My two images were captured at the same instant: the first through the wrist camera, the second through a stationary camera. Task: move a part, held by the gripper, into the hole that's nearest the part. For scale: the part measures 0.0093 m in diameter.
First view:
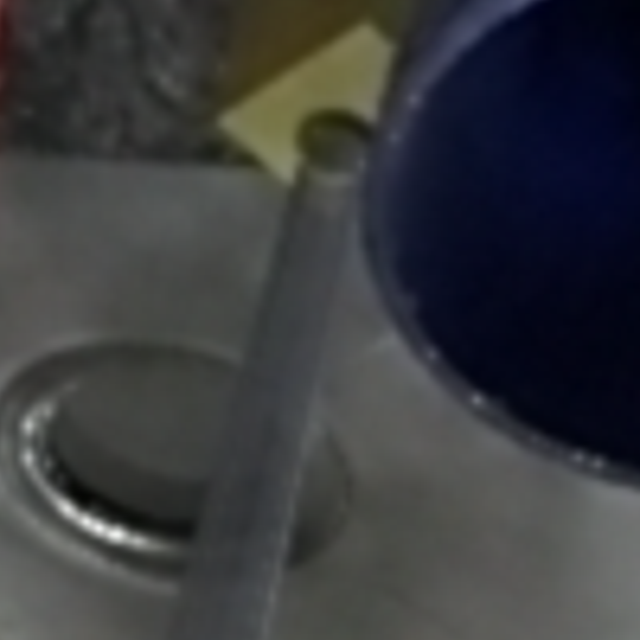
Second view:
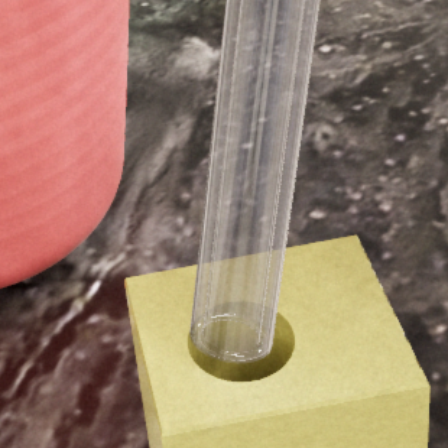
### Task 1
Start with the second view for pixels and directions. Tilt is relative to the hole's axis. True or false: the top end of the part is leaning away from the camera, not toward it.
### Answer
True
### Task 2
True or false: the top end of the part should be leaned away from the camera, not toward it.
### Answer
False
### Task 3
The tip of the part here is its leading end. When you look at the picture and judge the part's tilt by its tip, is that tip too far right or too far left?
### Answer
The tip is too far left.
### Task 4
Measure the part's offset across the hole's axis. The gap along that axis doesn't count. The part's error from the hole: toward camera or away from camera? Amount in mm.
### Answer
Toward camera, 1.0 mm.
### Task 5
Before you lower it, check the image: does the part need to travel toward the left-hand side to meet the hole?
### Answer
No
